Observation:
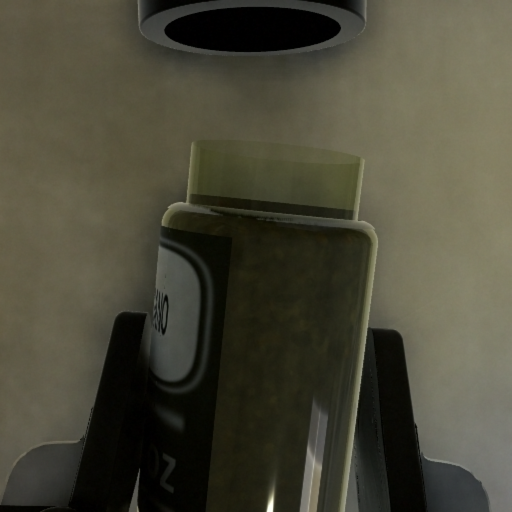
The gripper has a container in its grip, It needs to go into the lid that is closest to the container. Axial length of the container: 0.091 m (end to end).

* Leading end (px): [277, 153]
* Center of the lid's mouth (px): [252, 33]
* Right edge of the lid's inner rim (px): [340, 31]
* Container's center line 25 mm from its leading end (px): [264, 275]
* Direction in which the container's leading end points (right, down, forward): [0.10, -0.99, -0.10]
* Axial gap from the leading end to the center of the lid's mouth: 23.8 mm
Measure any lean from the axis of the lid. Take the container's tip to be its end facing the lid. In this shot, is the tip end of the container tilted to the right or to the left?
It's tilted to the right.
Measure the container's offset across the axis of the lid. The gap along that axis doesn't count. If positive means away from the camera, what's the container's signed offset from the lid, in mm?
-3.0 mm
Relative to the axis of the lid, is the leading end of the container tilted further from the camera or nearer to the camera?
Further
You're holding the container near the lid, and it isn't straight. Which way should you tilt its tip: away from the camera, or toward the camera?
toward
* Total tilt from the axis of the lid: 8°
